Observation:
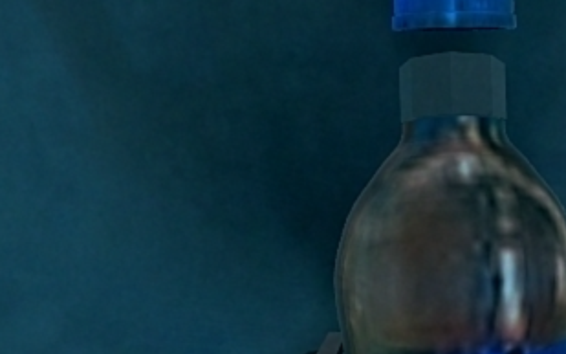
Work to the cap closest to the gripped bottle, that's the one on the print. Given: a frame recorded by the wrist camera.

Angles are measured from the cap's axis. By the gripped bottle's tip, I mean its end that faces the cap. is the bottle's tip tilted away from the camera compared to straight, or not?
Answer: yes
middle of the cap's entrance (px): [453, 28]
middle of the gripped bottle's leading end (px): [451, 65]
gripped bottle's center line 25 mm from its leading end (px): [455, 167]
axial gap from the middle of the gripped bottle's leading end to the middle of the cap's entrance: 9 mm
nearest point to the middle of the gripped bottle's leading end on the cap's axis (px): [454, 65]
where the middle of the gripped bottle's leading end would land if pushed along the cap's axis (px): [451, 27]
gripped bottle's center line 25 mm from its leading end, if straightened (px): [453, 165]
